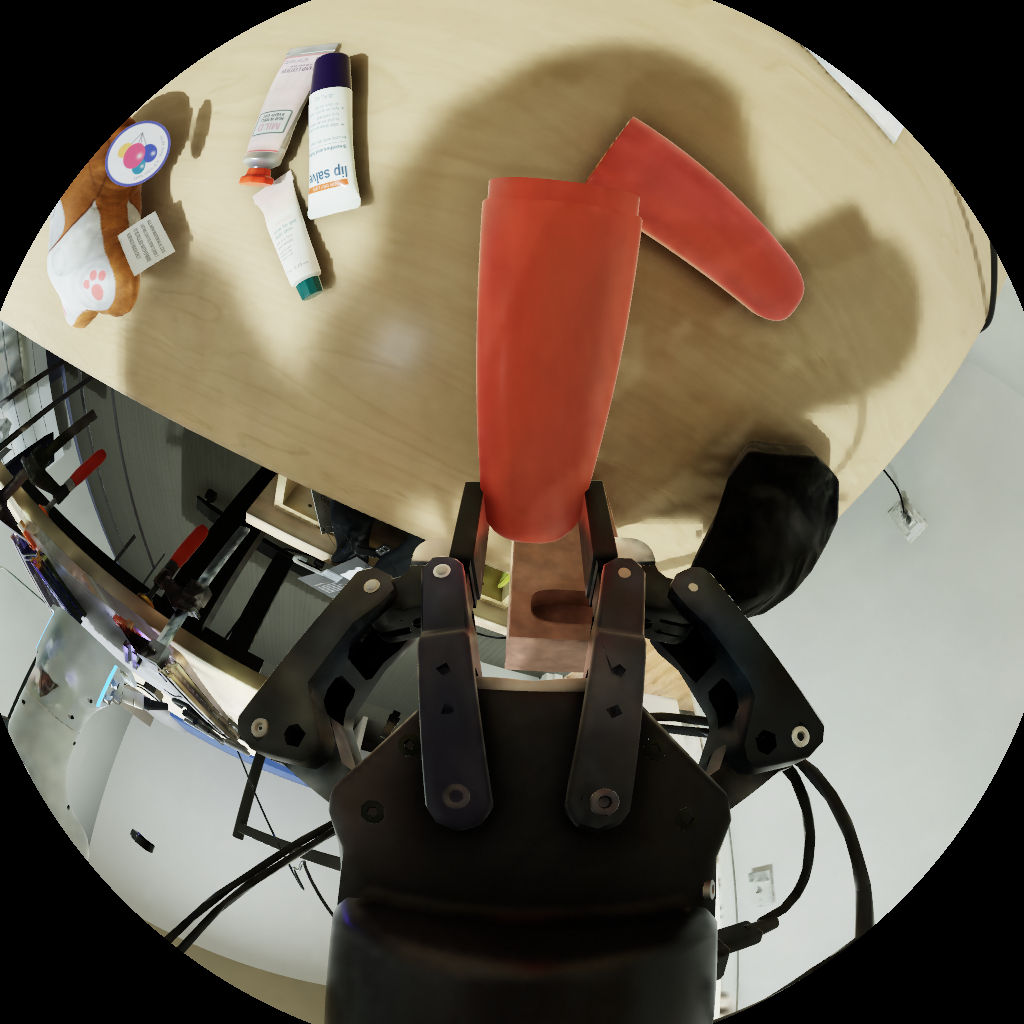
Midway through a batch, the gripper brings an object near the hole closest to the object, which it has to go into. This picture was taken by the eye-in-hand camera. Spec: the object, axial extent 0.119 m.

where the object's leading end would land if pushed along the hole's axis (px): [522, 582]
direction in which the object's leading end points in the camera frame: [-0.06, 0.80, 0.60]

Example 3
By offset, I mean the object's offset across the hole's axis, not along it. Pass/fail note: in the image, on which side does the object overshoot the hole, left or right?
Left

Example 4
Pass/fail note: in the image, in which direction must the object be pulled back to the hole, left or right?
Right
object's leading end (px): [528, 536]
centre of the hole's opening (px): [572, 606]
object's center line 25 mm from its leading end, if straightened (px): [536, 483]

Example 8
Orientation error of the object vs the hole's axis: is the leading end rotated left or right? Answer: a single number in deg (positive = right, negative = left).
1
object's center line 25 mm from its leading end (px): [535, 481]
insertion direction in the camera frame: [-0.07, 0.77, 0.64]

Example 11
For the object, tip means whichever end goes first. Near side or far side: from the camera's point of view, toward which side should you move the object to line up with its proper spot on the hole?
Near side

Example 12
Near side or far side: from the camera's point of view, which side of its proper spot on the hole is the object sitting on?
Far side

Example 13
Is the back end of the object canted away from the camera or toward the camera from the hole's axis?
away
